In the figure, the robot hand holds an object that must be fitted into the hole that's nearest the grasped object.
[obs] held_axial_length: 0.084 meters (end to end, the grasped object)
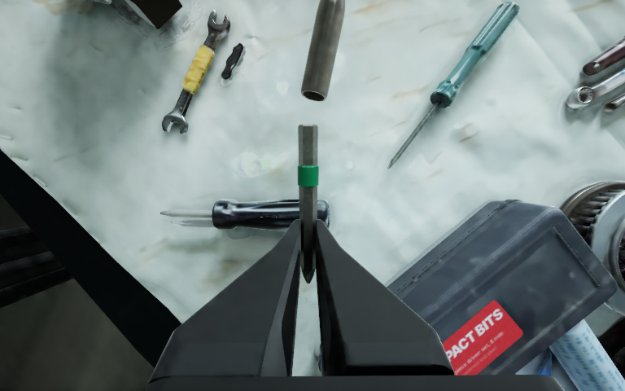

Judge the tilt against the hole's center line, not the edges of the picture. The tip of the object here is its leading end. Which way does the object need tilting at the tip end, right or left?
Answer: Right

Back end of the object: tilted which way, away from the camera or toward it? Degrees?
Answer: Away from the camera, 10°
